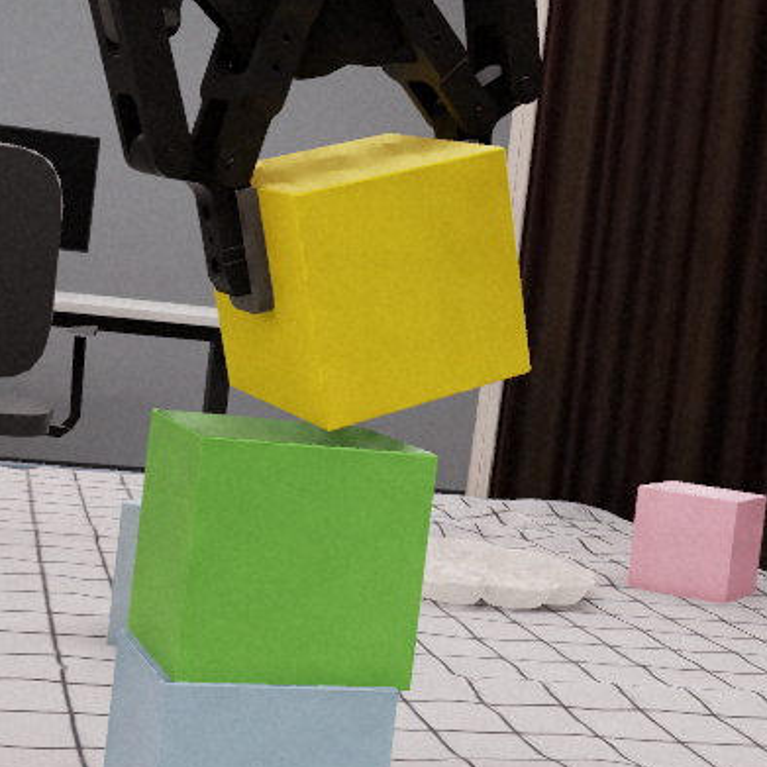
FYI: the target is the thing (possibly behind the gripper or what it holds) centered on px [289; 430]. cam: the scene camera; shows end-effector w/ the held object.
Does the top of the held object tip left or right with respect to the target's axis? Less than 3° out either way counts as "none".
Left
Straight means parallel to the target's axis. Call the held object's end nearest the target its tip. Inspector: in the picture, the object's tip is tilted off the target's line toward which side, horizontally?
Right
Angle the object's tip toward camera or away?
toward
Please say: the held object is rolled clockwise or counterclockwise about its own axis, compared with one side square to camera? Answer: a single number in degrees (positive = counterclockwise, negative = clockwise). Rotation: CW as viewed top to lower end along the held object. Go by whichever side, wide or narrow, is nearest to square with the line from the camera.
26.8
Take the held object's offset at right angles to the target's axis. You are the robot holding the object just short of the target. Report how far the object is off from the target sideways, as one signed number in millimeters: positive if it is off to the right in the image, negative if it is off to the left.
+24.9 mm
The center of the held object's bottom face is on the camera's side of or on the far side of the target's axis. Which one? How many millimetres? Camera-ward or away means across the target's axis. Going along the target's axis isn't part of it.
Unclear from this view: probably between 9.0 mm to the far side and 34.0 mm to the far side. A closer look or another angle would help.
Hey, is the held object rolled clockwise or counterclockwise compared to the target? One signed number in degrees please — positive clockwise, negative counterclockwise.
-10.0
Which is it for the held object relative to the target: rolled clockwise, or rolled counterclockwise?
Counterclockwise
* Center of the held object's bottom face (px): [376, 379]
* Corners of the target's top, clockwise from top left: [150, 407], [364, 425], [440, 454], [201, 436]
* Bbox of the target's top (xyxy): [150, 407, 440, 454]
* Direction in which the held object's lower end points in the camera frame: [0.13, 0.96, 0.25]
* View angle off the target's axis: 84.4°
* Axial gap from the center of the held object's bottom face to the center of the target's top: 17.3 mm
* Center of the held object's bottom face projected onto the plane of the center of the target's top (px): [370, 434]
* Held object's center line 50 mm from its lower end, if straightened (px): [394, 221]
